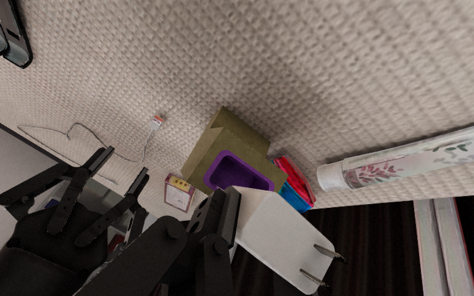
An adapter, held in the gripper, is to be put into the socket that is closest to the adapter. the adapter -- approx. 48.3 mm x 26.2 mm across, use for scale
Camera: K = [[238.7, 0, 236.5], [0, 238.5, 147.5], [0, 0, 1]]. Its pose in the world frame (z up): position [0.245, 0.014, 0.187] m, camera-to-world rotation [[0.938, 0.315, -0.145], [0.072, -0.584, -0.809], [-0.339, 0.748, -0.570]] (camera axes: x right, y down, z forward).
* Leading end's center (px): [246, 222]
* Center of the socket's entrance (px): [240, 183]
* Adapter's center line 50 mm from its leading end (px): [293, 244]
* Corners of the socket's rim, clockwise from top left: [226, 152], [271, 184], [254, 212], [206, 181]
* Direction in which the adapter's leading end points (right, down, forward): [-0.38, 0.09, 0.92]
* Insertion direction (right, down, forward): [-0.30, -0.05, 0.95]
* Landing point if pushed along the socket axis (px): [226, 201]
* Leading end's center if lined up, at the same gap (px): [264, 198]

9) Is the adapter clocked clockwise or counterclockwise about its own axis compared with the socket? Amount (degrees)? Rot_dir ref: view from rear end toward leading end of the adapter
Clockwise, 7°

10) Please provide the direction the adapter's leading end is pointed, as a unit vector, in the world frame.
[-0.46, -0.82, -0.33]

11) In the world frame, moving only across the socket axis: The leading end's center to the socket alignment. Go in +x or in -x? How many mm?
+x, 6 mm

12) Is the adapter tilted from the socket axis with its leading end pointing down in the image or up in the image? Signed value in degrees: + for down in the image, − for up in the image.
8

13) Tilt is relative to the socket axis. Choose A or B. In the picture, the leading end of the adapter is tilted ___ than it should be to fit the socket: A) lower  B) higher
A

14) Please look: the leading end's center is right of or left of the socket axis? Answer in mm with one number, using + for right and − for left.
-13

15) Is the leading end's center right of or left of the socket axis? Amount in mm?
Left, 13 mm

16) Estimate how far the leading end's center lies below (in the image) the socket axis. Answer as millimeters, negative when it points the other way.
14

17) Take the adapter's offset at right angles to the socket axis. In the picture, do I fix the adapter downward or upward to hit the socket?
Fix it upward in the picture.

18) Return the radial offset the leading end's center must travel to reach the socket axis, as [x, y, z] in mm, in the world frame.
[6.3, 7.0, -16.8]

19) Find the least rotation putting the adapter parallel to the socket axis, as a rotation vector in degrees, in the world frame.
[8, -4, -1]

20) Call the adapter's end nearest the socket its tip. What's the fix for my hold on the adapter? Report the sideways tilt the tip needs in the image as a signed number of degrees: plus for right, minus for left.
5°

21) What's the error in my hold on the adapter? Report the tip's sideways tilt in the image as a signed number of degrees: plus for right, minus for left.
-5°
